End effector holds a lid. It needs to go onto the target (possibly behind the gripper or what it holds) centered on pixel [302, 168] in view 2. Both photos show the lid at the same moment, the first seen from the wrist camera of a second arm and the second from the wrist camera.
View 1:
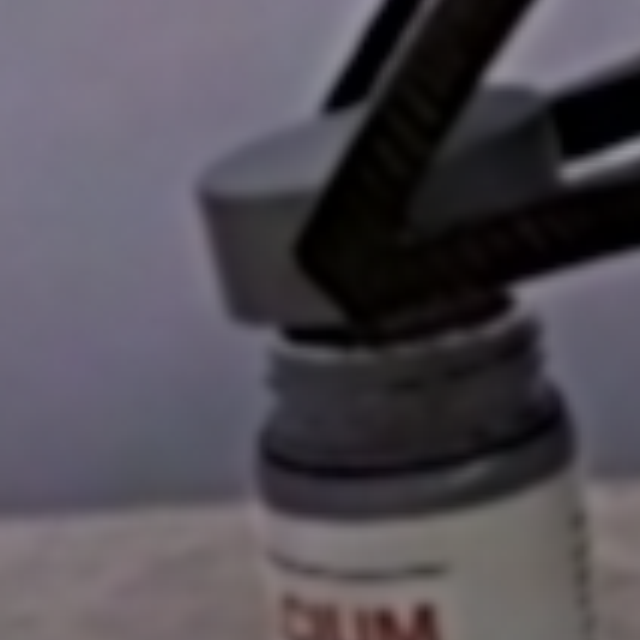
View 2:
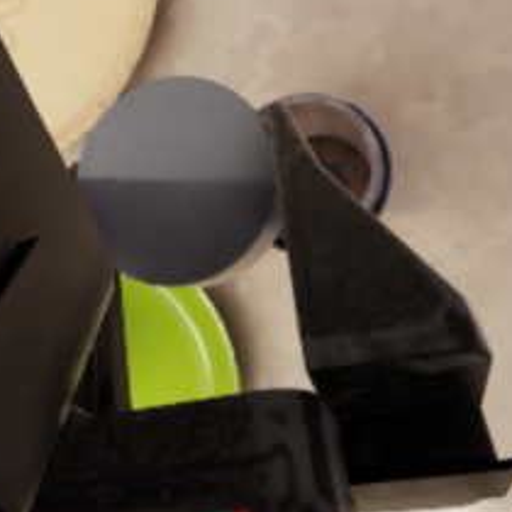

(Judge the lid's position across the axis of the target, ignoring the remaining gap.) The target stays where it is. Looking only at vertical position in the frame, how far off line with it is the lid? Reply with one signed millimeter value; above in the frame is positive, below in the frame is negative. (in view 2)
-6.5 mm
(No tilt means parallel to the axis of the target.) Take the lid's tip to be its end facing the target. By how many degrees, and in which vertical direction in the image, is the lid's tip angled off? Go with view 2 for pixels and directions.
6° down
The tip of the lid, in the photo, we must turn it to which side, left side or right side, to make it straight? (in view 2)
left
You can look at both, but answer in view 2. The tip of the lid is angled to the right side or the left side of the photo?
It is angled to the right side.
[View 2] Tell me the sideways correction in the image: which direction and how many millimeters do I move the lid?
Right, 26.2 mm
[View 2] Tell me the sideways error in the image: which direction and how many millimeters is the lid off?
Left, 26.2 mm
